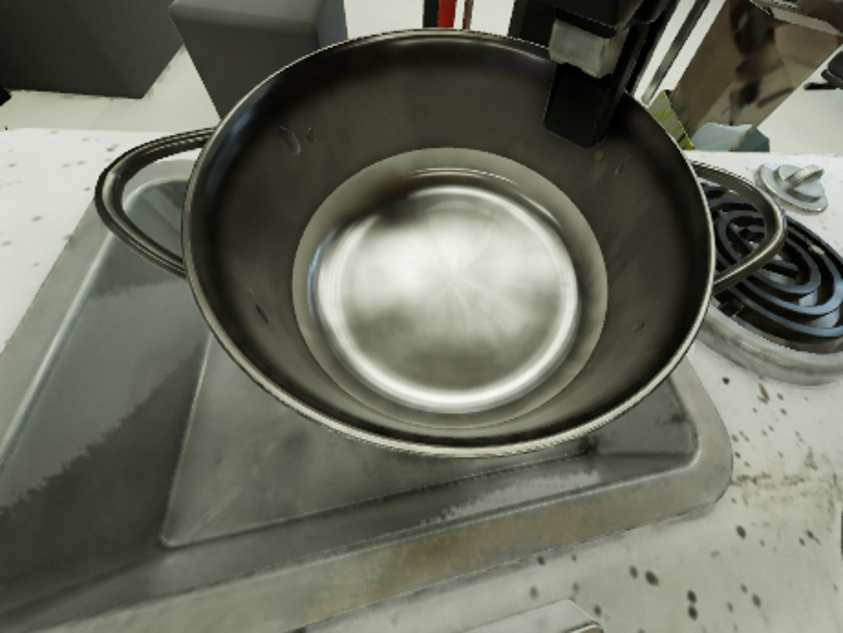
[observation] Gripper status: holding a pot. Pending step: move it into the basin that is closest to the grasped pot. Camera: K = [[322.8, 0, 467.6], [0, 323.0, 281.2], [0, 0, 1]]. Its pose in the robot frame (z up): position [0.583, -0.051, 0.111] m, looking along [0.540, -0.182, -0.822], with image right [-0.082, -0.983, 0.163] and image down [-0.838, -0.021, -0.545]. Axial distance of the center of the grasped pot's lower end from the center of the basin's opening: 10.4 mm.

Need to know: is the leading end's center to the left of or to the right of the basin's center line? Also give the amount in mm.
Right, 23.4 mm
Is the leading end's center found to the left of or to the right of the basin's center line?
Right
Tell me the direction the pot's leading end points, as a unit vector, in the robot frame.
[0.14, -0.08, -0.99]
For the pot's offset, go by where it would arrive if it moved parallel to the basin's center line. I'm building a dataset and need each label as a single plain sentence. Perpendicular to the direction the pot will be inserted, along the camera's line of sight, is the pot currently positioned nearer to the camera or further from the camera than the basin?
It is positioned further from the camera.
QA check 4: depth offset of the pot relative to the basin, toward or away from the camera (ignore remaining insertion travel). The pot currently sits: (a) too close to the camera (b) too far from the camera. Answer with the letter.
b
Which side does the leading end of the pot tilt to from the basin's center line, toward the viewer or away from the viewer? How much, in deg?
Away, 8°
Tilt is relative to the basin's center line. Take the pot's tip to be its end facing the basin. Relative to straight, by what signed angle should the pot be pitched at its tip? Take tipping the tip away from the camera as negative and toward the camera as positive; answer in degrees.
+8°
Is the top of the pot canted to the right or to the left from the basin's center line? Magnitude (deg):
Left, 4°
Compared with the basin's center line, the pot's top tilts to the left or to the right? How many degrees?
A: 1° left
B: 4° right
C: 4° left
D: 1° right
C
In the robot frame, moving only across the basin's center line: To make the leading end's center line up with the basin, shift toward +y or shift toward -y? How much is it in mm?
+y, 24.1 mm
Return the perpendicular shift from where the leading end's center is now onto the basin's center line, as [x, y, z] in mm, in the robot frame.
[-6.9, 24.1, 0.0]
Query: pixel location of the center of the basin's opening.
(396, 303)
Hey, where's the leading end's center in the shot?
(454, 278)
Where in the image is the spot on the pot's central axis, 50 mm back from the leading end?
(464, 202)
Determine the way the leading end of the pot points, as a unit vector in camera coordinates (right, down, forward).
[-0.10, 0.43, 0.90]
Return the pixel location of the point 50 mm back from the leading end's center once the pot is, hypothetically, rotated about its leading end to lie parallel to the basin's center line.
(475, 185)
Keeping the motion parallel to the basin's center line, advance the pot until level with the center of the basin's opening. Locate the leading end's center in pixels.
(451, 290)
